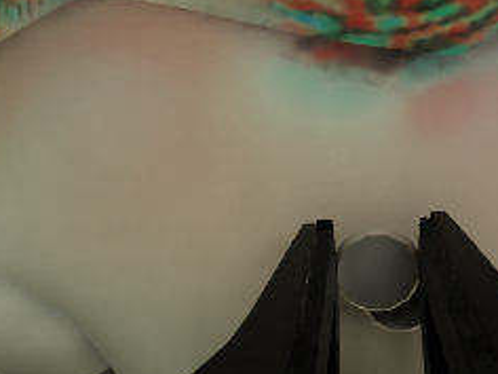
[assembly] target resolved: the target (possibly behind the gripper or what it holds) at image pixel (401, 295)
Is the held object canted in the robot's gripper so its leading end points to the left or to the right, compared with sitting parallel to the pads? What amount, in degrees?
0°
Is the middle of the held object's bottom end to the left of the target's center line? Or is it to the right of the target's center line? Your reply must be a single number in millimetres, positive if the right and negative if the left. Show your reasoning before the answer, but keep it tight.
Leading end at (376, 265), target at (401, 295)
Gap along the axis ≈ 6.2 mm
Pushed straight on, it lands at (376, 261)
Its miss has a component of 25.5 px to the left
Scale that way ≈ 5.12 px/mm
Offset = 25.5 / 5.12 = 5.0 mm
=> -5.0
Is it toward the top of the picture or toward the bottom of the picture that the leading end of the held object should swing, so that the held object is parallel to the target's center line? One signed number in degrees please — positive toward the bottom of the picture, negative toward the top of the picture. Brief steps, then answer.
Leading end at (376, 265)
10 mm back along its center line: (378, 282)
If it were straight, that would be at (377, 274)
The difference has a component of 7.9 px toward the bottom of the picture
At about 5.78 px/mm, that's 7.9 / 5.78 = 1.4 mm
Its back end leans asin(1.4 / 10) = 8° that way, so its leading end points toward the top of the picture
=> +8
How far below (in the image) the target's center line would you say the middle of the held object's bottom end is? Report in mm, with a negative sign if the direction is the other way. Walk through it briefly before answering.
Leading end at (376, 265), target at (401, 295)
Gap along the axis ≈ 6.2 mm
Pushed straight on, it lands at (376, 261)
Its miss has a component of 34.8 px toward the top of the picture
Scale that way ≈ 4.95 px/mm
Offset = 34.8 / 4.95 = 7.0 mm
=> -7.0
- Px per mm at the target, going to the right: 5.1
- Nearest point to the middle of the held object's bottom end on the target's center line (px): (403, 302)
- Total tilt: 8°
